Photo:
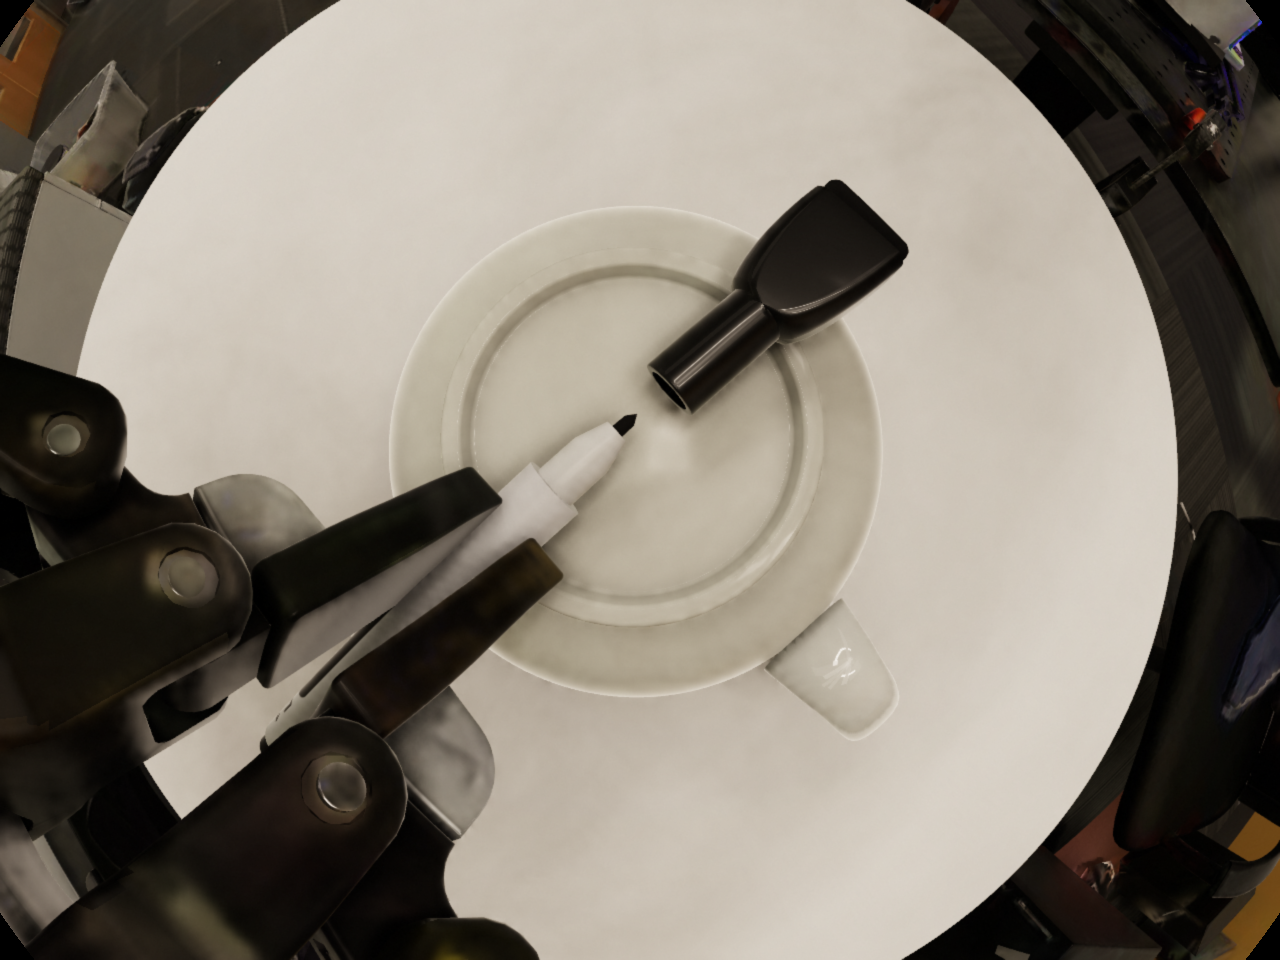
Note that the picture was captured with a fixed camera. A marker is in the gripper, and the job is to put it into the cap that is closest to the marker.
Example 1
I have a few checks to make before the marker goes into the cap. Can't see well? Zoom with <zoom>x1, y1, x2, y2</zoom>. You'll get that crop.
<zoom>470, 350, 760, 640</zoom>
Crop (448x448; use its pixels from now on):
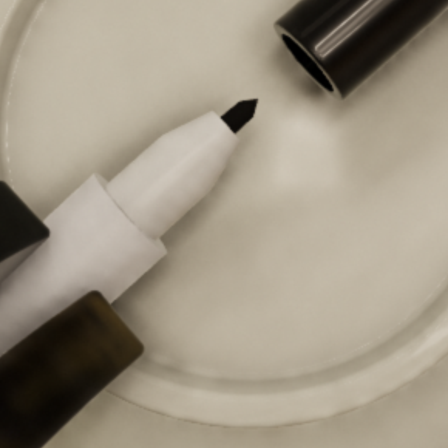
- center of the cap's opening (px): [307, 62]
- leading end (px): [258, 98]
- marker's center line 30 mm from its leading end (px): [24, 310]
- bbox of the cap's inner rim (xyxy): [281, 33, 333, 91]
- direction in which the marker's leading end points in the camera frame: [0.74, -0.67, 0.02]
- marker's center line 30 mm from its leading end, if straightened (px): [25, 309]
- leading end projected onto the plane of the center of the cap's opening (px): [305, 56]
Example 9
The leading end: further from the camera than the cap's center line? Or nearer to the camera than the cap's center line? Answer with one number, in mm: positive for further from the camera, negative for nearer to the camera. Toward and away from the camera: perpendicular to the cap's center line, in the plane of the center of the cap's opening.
-1.7
